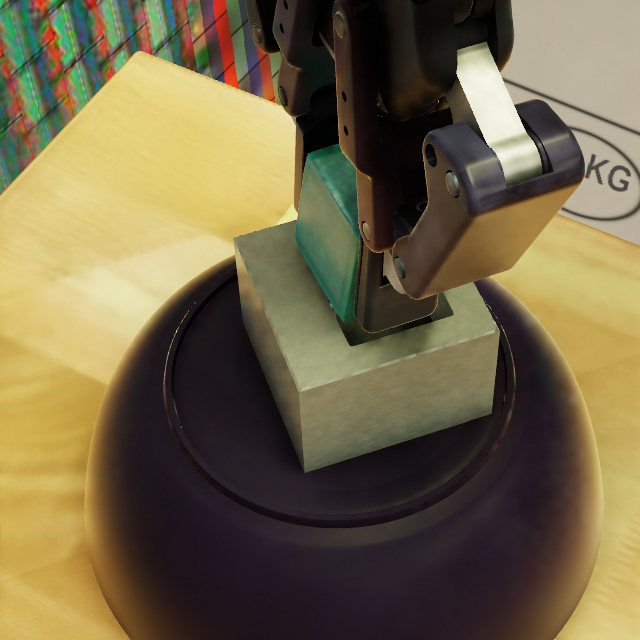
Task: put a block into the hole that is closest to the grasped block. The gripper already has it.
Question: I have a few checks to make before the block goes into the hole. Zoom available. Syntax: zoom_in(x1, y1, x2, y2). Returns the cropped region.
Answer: zoom_in(170, 110, 500, 440)
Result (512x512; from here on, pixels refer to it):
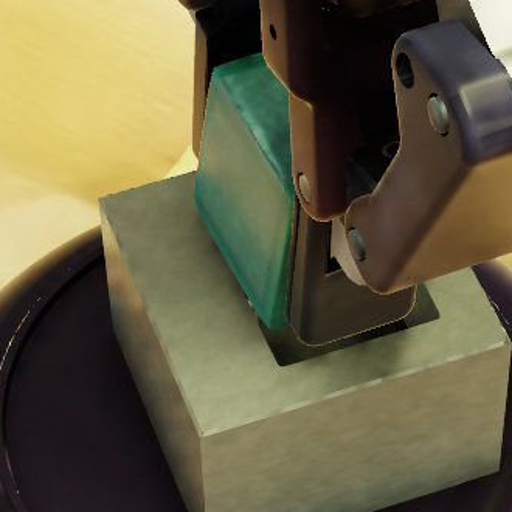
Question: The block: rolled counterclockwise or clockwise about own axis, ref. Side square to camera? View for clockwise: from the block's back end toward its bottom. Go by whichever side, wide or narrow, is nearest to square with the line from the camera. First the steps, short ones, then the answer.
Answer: Across its bottom, its midline runs from (227, 267) to (353, 230)
Square to the camera, that would run from (221, 238) to (360, 258)
So it's rolled about 32° counterclockwise
Answer: counterclockwise
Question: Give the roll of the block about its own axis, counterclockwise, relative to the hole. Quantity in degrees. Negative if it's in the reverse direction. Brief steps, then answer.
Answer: Across its bottom, its midline runs from (227, 267) to (353, 230)
Matched to the hole, that would run from (225, 262) to (355, 234)
So it's rolled about 6° counterclockwise
Answer: 6
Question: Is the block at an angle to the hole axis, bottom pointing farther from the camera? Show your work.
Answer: If it were straight, the block would be seen about 40° from end-on
It's seen about 43° from end-on
Its back end leans 43 - 40 = 3° farther from the camera, so its bottom points closer to the camera
Answer: no
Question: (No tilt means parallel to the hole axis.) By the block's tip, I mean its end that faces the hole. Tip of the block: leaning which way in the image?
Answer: Left
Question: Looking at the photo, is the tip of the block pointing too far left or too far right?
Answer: It's pointing too far left.
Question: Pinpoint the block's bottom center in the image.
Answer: (291, 248)
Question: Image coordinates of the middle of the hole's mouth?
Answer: (321, 262)
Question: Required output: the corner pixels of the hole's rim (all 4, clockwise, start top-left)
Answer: (205, 208), (361, 164), (442, 318), (278, 368)
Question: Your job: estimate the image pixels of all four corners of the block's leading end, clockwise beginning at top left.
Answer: (189, 204), (313, 168), (395, 294), (268, 333)
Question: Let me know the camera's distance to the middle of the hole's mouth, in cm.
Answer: 42.7 cm
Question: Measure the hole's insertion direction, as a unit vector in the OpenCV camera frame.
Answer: [0.03, 0.62, 0.79]
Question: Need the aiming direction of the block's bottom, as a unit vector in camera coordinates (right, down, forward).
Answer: [-0.08, 0.65, 0.76]
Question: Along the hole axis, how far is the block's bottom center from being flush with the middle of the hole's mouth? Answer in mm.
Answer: 4.0 mm
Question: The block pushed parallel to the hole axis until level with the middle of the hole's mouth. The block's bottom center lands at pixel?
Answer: (291, 263)
